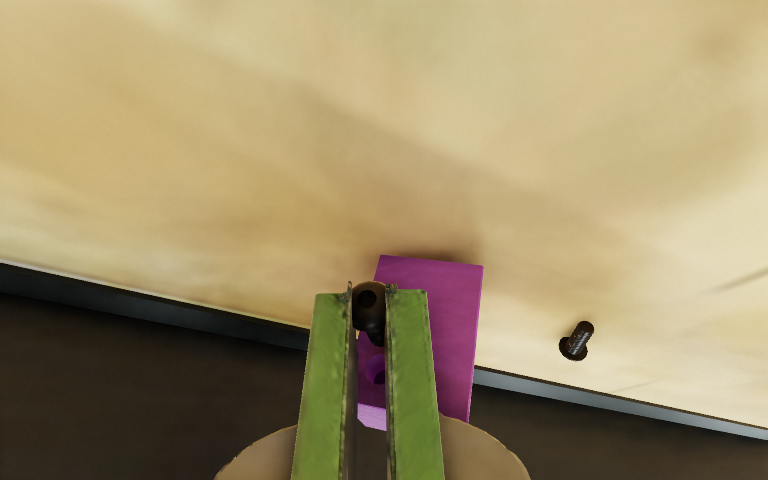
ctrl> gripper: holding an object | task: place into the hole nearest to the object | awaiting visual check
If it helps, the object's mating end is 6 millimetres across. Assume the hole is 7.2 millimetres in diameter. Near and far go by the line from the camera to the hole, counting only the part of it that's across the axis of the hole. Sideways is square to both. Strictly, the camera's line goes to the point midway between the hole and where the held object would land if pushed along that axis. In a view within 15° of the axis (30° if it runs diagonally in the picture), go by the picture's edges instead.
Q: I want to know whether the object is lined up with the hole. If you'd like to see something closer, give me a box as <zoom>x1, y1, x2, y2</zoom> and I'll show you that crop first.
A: <zoom>310, 250, 440, 380</zoom>
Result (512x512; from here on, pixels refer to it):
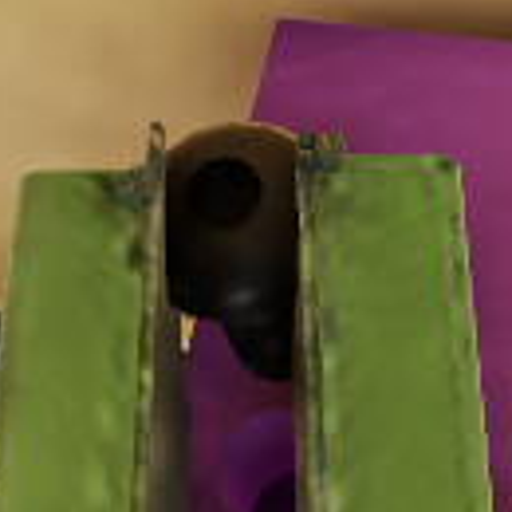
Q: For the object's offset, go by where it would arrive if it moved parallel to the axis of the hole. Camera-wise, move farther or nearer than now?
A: Nearer
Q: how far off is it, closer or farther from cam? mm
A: farther, 4.5 mm
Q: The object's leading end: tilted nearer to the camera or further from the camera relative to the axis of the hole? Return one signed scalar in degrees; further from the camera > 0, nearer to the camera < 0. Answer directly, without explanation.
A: 1
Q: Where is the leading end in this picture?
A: (283, 338)
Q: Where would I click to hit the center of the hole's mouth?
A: (274, 468)
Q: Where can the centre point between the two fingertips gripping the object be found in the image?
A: (235, 282)
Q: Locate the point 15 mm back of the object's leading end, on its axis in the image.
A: (239, 231)
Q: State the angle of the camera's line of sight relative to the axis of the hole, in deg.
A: 20 degrees
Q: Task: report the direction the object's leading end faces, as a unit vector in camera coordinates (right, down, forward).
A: [0.15, 0.56, 0.81]
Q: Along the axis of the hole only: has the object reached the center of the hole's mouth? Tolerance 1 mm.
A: No
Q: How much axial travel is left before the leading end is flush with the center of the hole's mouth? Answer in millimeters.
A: 6.0 mm
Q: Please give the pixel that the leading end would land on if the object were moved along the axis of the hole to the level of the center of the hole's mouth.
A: (299, 375)
